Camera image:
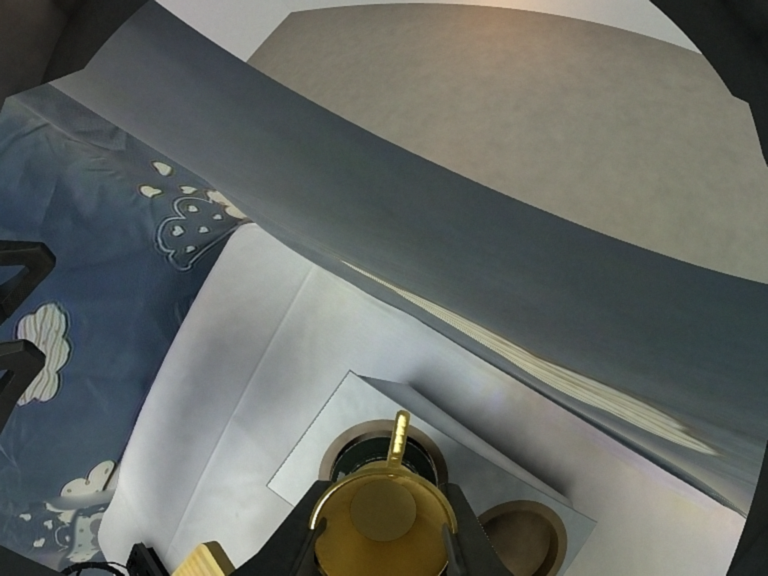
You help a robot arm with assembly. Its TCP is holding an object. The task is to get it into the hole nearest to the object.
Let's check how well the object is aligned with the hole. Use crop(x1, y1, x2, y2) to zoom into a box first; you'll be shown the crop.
crop(270, 336, 510, 576)
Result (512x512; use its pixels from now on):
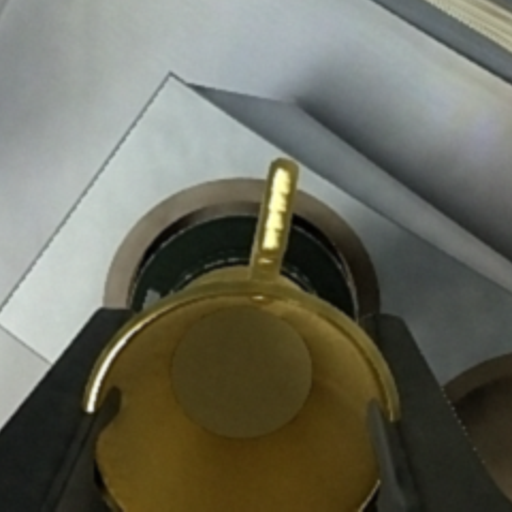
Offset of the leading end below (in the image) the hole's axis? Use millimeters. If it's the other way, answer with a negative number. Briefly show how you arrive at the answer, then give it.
Leading end at (242, 324), hole at (241, 312)
Gap along the axis ≈ 11.4 mm
Pushed straight in, it lands at (242, 313)
Its miss has a component of 1.2 px toward the bottom of the picture
Scale that way ≈ 4.18 px/mm
Offset = 1.2 / 4.18 = 0.3 mm
=> +0.3
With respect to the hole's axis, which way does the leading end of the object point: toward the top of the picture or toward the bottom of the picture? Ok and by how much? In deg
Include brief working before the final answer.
Leading end at (242, 324)
50 mm back along its center line: (242, 361)
If it were straight, that would be at (243, 392)
The difference has a component of 30.5 px toward the top of the picture
At about 5.99 px/mm, that's 30.5 / 5.99 = 5.1 mm
Its tail end leans asin(5.1 / 50) = 6° that way, so its leading end points toward the bottom of the picture
=> 6° down
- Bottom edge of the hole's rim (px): (241, 418)
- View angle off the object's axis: 7°
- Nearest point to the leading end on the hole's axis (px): (241, 323)
